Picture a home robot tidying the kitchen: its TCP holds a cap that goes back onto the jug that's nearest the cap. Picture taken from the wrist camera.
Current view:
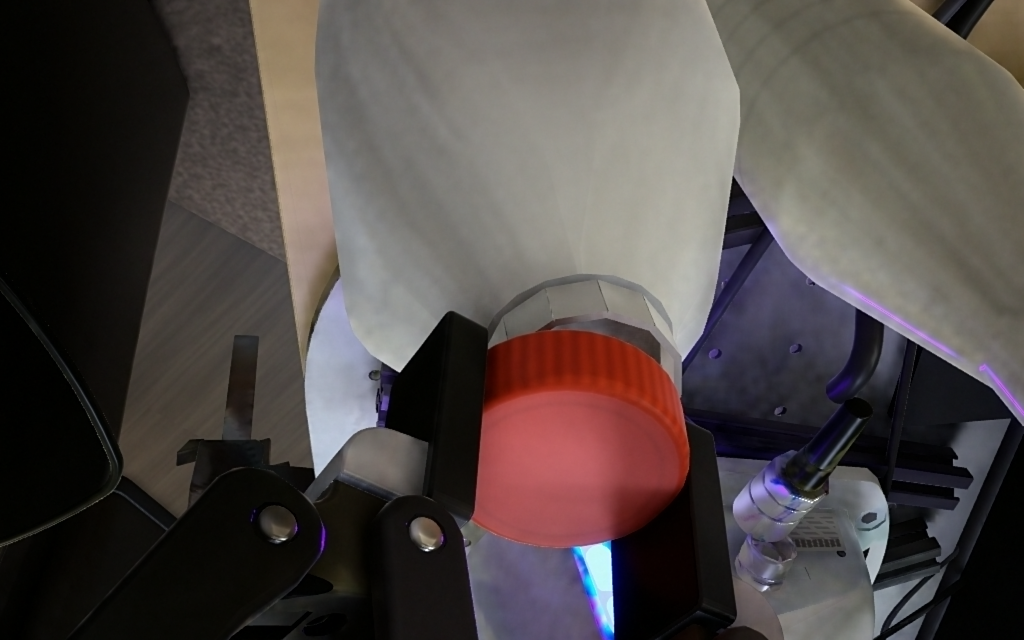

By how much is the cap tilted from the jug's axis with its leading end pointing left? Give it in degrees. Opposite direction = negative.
-9
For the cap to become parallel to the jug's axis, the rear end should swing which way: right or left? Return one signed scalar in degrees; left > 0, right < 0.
-9
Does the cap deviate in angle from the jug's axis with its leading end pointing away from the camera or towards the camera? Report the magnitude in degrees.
towards, 1°
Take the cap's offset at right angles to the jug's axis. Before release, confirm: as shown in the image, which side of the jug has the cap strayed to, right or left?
Left
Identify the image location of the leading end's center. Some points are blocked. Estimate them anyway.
(561, 415)
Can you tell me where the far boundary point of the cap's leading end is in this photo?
(583, 491)
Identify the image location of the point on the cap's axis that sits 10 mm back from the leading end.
(562, 459)
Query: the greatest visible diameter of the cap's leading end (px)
237 px
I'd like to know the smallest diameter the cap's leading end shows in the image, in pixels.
168 px
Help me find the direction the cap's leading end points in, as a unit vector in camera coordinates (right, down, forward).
[0.01, -0.64, 0.77]
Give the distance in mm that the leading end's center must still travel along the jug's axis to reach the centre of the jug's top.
4.7 mm
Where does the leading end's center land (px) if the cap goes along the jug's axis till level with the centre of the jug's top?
(556, 397)
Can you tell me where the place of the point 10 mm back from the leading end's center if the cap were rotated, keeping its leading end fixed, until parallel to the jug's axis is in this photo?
(571, 456)
